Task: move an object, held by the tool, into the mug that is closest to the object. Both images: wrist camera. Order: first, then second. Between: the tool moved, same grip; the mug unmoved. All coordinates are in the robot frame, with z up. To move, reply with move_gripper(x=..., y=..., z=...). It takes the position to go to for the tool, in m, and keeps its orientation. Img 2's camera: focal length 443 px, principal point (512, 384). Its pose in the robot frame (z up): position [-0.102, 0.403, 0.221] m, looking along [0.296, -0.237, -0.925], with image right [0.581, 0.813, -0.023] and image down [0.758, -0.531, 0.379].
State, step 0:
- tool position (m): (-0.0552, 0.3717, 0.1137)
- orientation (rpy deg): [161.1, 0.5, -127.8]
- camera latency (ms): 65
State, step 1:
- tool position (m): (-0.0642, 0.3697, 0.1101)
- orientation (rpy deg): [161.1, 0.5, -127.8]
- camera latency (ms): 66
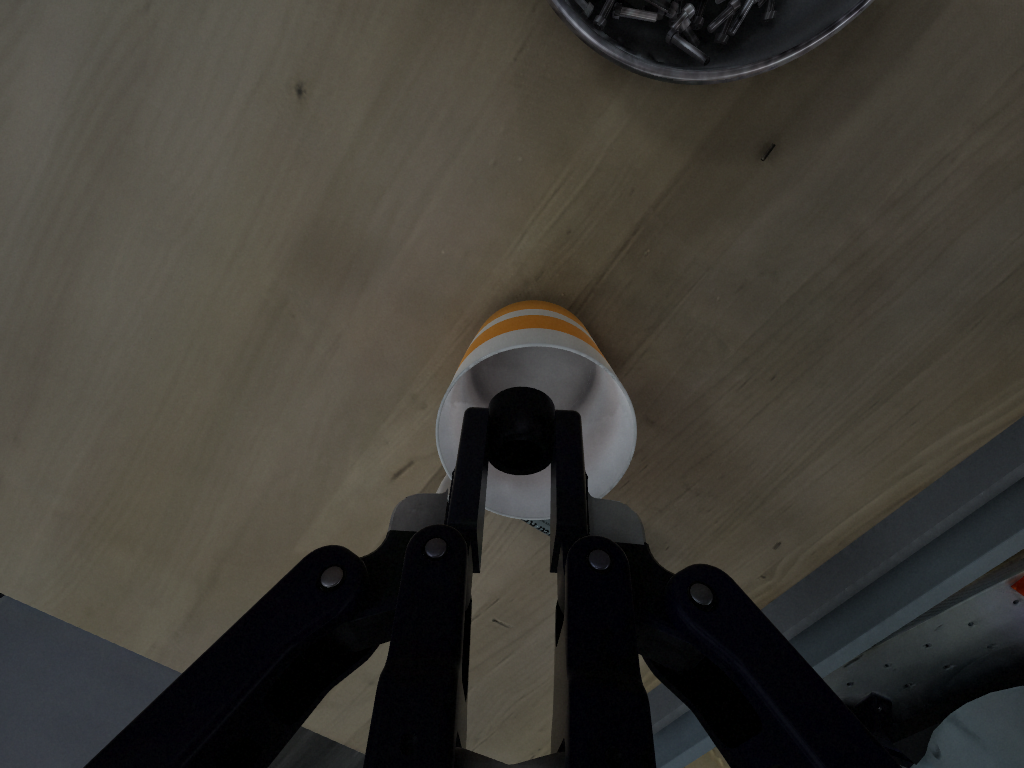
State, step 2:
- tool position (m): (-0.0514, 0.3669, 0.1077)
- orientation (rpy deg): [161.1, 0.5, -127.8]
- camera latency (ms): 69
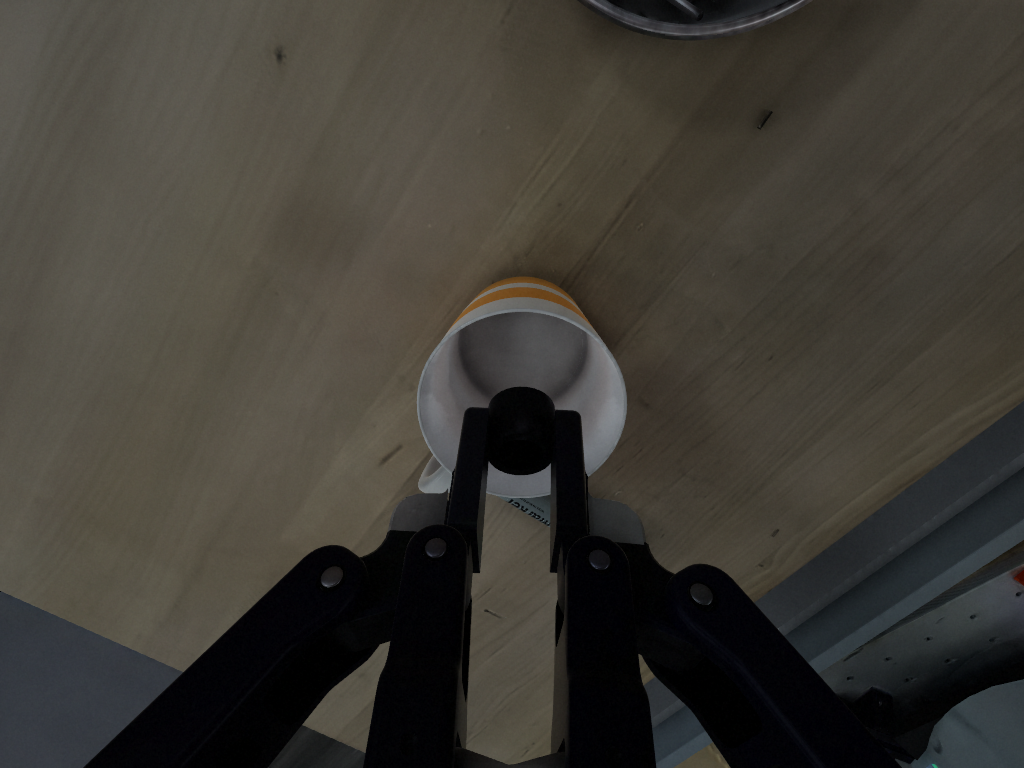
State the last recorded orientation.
[161.1, 0.5, -127.8]

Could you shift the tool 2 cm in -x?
move_gripper(x=-0.0714, y=0.3669, z=0.1077)
